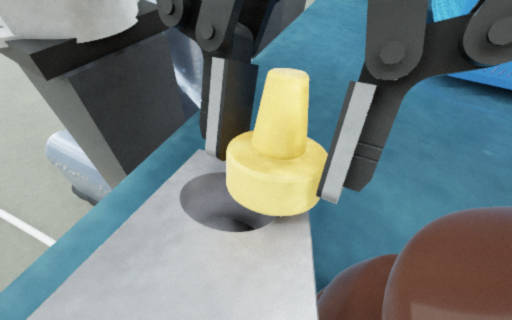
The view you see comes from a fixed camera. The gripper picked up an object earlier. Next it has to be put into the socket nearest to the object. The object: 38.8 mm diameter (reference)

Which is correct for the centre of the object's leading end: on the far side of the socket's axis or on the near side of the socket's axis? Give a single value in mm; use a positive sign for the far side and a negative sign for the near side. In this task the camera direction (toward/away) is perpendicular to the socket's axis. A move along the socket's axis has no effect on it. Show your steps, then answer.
Leading end at (273, 184), socket at (230, 196)
Gap along the axis ≈ 6.0 mm
Pushed straight in, it lands at (270, 196)
Its miss has a component of 7.9 px to the far side
Scale that way ≈ 1.36 px/mm
Offset = 7.9 / 1.36 = 5.8 mm
So: +5.8
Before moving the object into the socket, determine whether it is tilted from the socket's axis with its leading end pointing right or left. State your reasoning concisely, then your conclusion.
Leading end at (273, 184)
30 mm back along its center line: (282, 116)
If it were straight, that would be at (290, 114)
The difference has a component of 7.8 px left
At about 2.81 px/mm, that's 7.8 / 2.81 = 2.8 mm
Its tail end leans asin(2.8 / 30) = 5° that way, so its leading end points right
So: right
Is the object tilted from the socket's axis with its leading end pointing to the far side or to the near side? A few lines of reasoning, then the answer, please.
Leading end at (273, 184)
30 mm back along its center line: (282, 116)
If it were straight, that would be at (290, 114)
The difference has a component of 2.0 px to the near side
At about 0.68 px/mm, that's 2.0 / 0.68 = 2.9 mm
Its tail end leans asin(2.9 / 30) = 6° that way, so its leading end points to the far side
So: far side
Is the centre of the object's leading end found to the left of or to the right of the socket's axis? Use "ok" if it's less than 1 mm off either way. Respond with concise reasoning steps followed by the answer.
Leading end at (273, 184), socket at (230, 196)
Gap along the axis ≈ 6.0 mm
Pushed straight in, it lands at (270, 196)
Its miss has a component of 38.5 px right
Scale that way ≈ 2.41 px/mm
Offset = 38.5 / 2.41 = 16.0 mm
So: right
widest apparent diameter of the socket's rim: 100 px
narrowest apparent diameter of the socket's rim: 59 px
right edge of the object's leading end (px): (320, 190)
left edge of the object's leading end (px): (227, 179)
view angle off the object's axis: 54°
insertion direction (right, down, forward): [-0.18, 0.89, 0.42]
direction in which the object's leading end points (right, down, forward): [-0.07, 0.86, 0.51]
